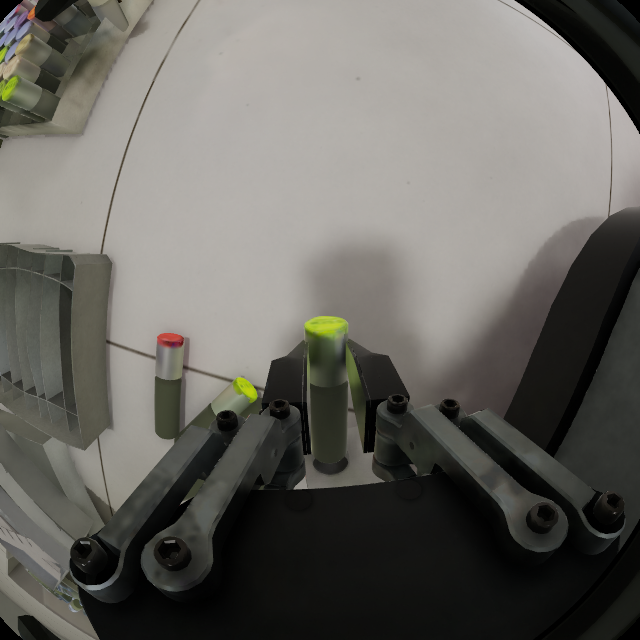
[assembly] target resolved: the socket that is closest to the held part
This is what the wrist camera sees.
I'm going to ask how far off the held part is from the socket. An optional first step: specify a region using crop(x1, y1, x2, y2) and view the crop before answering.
crop(230, 310, 420, 500)
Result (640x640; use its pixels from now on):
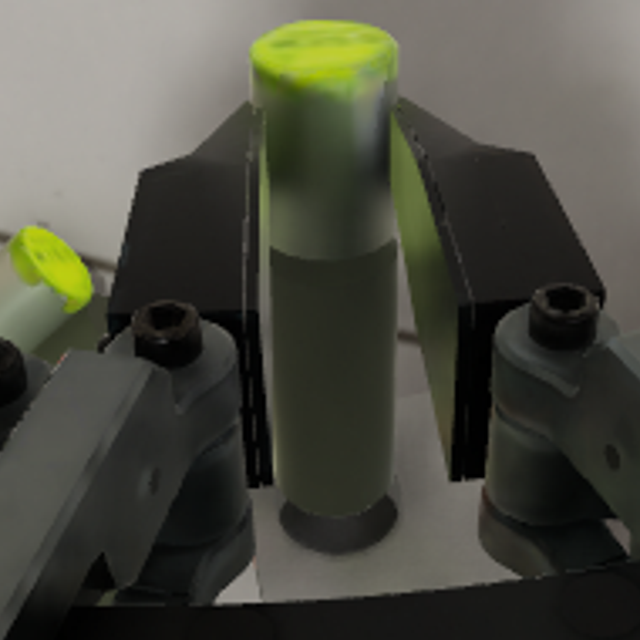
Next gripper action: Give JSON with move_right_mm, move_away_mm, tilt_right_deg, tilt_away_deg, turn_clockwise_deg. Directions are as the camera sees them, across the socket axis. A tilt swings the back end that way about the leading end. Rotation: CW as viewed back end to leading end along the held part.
{"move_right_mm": 0.4, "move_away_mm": -1.6, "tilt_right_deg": -1, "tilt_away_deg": -17, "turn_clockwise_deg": 0}
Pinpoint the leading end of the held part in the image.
(335, 479)
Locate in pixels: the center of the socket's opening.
(338, 498)
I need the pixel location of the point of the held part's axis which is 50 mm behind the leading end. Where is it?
(328, 228)
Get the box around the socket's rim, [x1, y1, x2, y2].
[273, 444, 402, 555]
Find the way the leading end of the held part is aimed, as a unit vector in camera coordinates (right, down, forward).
[0.03, 0.94, 0.34]
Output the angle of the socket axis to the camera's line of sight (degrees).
27°
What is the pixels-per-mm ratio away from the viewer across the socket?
5.1
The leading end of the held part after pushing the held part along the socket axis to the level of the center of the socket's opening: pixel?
(335, 490)
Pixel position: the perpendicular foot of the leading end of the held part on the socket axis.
(337, 487)
